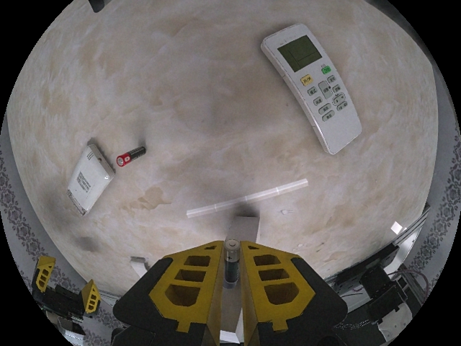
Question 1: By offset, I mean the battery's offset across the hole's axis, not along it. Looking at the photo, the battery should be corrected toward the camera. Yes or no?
Yes

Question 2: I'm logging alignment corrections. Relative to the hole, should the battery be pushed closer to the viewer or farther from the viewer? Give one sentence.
It should be pushed closer to the viewer.

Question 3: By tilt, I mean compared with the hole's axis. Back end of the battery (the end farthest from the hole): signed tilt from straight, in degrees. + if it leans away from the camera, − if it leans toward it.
-5.9°

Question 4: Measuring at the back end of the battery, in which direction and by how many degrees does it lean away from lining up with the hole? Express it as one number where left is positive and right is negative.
-5.2°

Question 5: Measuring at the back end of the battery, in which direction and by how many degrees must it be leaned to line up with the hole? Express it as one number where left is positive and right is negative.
+5.2°

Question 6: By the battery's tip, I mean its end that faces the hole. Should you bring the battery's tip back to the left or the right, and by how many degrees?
The right, 5.2°

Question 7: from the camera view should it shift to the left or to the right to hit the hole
to the left

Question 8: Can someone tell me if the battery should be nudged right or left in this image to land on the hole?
It should be nudged left.

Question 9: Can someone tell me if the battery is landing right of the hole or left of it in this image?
It's landing right of it.
